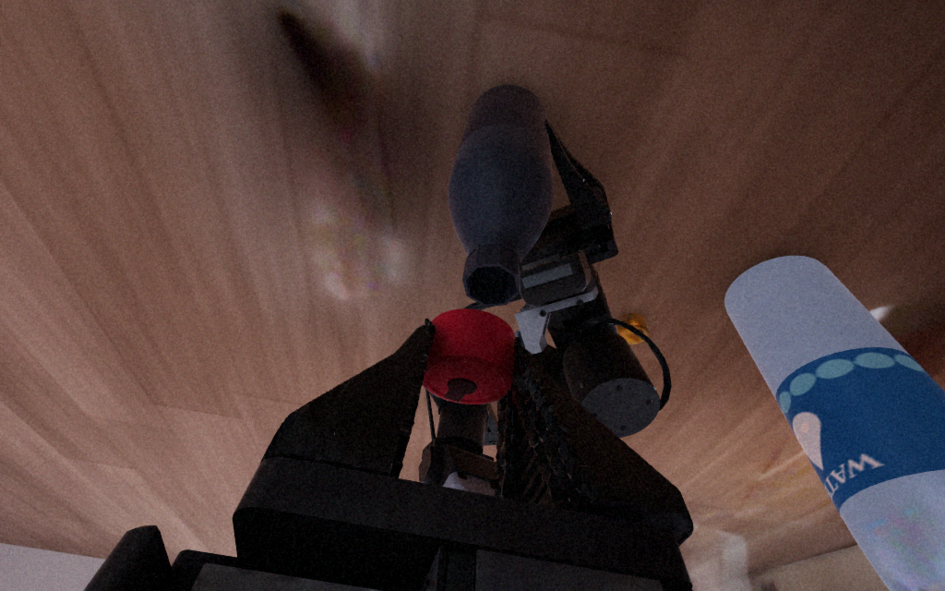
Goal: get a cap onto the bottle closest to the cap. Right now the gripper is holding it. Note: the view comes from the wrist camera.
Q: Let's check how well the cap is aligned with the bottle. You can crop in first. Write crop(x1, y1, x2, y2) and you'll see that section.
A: crop(330, 160, 630, 460)
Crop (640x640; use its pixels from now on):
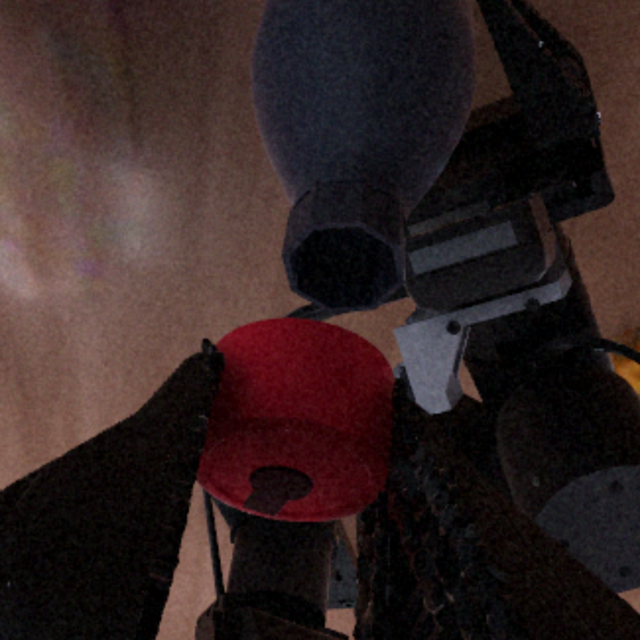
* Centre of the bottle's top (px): (343, 269)
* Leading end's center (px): (300, 377)
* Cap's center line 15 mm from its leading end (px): (290, 454)
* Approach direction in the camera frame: [0.10, -0.67, 0.74]
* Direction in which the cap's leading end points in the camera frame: [0.10, -0.74, 0.66]
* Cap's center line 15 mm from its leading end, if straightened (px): (290, 448)
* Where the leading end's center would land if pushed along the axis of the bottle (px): (320, 228)
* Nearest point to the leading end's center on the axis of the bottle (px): (329, 419)

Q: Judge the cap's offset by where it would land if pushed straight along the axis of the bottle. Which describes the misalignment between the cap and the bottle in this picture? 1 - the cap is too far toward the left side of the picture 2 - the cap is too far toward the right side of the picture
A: 1

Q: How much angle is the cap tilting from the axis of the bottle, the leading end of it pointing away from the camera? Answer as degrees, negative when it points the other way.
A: -6

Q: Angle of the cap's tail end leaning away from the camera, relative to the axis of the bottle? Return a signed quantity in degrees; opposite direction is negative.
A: +6

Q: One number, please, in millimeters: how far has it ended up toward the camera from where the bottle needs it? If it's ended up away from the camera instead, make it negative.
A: +10.1 mm

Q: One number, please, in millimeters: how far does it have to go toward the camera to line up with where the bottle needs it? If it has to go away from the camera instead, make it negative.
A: -10.1 mm
